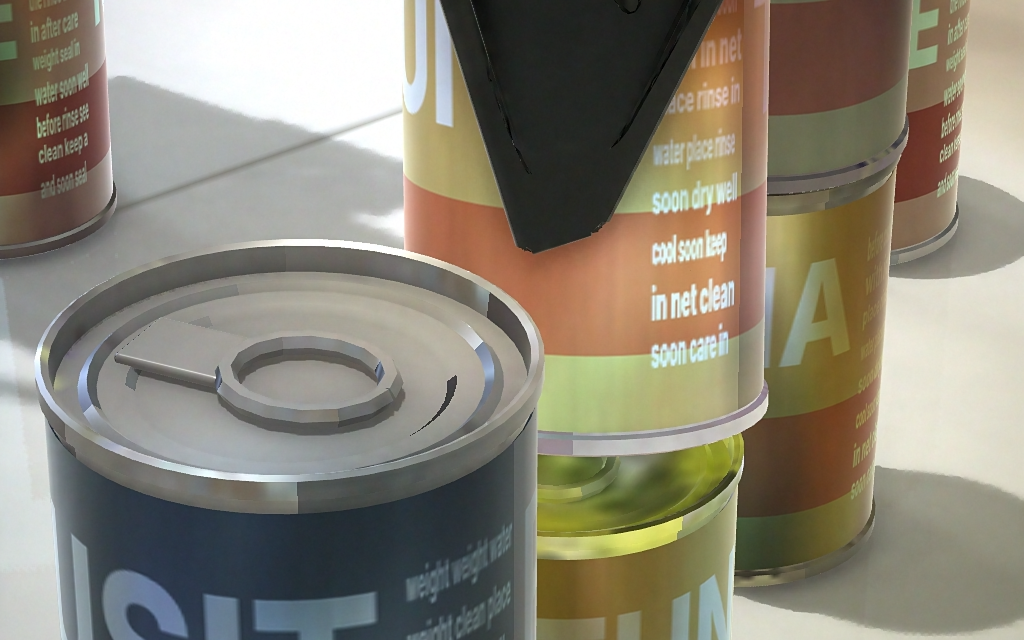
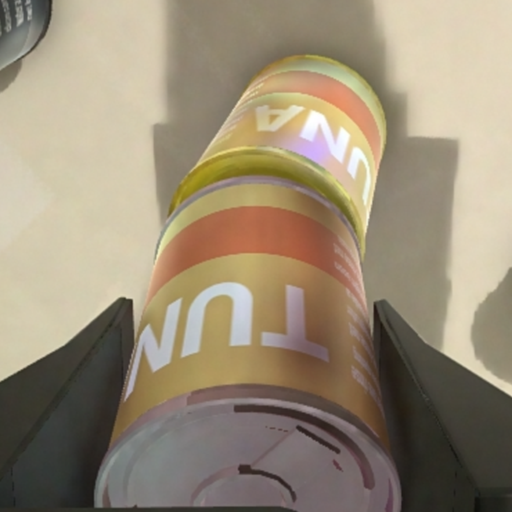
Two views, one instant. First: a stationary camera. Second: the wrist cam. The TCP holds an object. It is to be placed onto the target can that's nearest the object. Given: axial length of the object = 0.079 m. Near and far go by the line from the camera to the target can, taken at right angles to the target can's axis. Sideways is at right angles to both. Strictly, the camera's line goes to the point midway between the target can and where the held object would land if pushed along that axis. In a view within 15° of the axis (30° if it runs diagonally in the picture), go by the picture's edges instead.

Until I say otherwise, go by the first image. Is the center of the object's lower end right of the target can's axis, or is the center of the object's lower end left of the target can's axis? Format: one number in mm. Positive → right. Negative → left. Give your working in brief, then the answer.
Leading end at (584, 401), target can at (561, 440)
Gap along the axis ≈ 6.4 mm
Pushed straight on, it lands at (583, 439)
Its miss has a component of 21.7 px right
Scale that way ≈ 6.8 px/mm
Offset = 21.7 / 6.8 = 3.2 mm
Answer: +3.2
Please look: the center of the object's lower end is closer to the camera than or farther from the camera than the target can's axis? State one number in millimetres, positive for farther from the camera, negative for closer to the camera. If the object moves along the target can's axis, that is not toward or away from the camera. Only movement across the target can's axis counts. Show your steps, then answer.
The first image: leading end at (584, 401), target can at (561, 440)
The second image: leading end at (258, 266), target can at (263, 243)
Let g be the gap along the axis, d the offset away from the first image's camera, and s the offset to the right in the first image
s ≈ 3.2 mm
In the first image it looks 5.8 mm out along the axis: 0.87 g + 0.5 d = 5.8
In the second image it looks 1.2 mm across the axis (right is positive): 0.97 d + 0.25 s = 1.2
Solving: g = 6.4 mm, d = 0.4 mm
Answer: +0.4
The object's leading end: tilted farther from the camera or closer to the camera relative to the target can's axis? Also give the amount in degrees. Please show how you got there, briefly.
If it were straight, the object would be seen about 61° from end-on
It's seen about 73° from end-on
Its tail end leans 73 - 61 = 12° farther from the camera, so its leading end points closer to the camera
Answer: Closer, 12°
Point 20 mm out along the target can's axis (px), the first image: (564, 319)
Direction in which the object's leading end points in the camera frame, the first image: [-0.01, 0.96, 0.27]
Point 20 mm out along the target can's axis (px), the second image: (245, 284)
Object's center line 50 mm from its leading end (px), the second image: (254, 400)
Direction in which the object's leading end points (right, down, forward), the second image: [-0.03, -0.57, 0.82]
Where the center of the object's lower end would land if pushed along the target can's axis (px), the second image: (264, 254)
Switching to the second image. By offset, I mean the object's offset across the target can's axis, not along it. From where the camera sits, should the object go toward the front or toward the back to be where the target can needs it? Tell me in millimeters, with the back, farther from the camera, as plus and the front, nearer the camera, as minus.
-3.0 mm
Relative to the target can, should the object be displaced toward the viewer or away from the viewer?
Toward the viewer
